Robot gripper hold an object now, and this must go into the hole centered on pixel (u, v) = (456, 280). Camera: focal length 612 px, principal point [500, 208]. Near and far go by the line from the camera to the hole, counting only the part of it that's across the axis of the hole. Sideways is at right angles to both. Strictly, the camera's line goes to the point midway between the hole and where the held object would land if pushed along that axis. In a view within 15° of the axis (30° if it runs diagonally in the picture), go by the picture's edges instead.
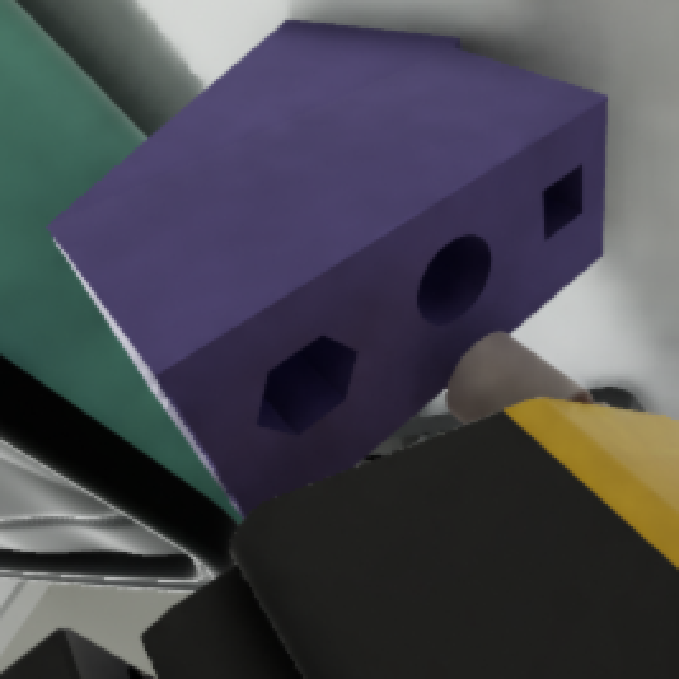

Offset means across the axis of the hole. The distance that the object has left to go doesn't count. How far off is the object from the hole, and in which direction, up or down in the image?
12.5 mm down

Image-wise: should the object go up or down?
Up

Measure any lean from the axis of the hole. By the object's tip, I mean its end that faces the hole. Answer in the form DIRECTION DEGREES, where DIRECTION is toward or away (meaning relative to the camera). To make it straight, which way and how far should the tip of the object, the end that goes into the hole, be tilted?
away 4

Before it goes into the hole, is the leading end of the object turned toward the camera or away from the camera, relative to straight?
toward

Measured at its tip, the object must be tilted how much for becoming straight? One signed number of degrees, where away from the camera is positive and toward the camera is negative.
+4°

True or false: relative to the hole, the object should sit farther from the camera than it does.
False

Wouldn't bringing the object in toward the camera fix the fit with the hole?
Yes
